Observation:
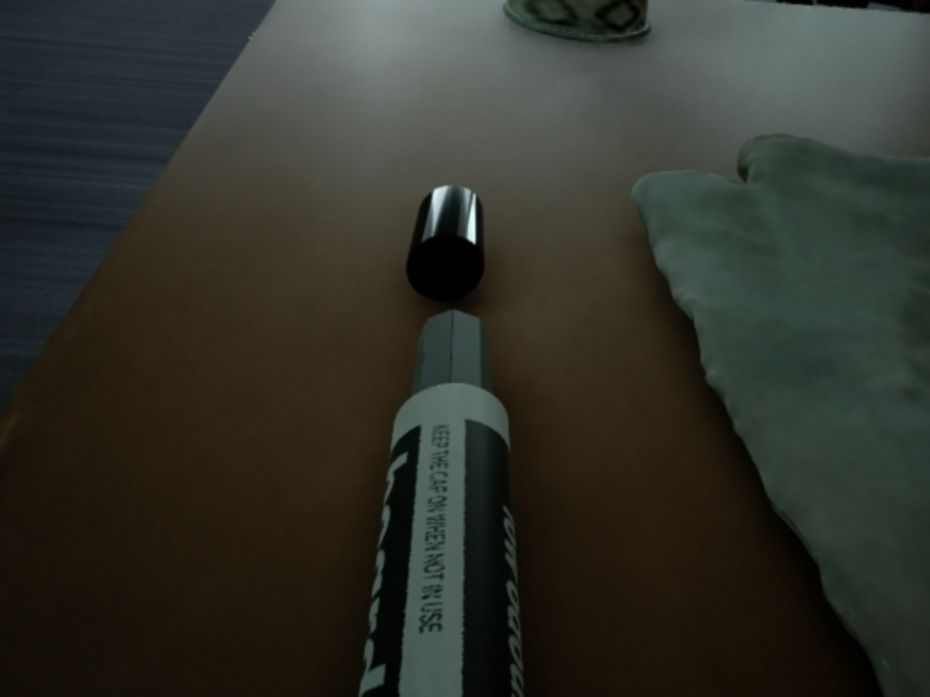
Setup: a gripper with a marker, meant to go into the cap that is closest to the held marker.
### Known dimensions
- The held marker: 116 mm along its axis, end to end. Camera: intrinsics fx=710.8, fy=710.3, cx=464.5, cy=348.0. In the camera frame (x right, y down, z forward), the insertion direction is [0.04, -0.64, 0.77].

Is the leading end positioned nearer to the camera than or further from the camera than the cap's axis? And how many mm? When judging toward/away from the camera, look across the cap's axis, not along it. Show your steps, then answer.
Leading end at (454, 340), cap at (445, 269)
Gap along the axis ≈ 26.6 mm
Pushed straight in, it lands at (459, 263)
Its miss has a component of 7.8 px nearer to the camera
Scale that way ≈ 3.86 px/mm
Offset = 7.8 / 3.86 = 2.0 mm
Final answer: 2.0 mm nearer

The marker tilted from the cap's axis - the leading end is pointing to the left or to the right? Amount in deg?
1 degree left

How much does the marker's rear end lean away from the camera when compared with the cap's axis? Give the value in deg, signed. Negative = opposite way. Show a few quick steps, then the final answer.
If it were straight, the marker would be seen about 39° from end-on
It's seen about 34° from end-on
Its rear end leans 39 - 34 = 5° nearer to the camera, so its leading end points further from the camera
Final answer: -5
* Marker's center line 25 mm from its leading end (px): (451, 427)
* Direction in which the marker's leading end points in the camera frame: [0.01, -0.57, 0.82]
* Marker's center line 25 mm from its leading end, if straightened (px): (446, 437)
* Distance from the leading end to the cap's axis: 3.7 mm
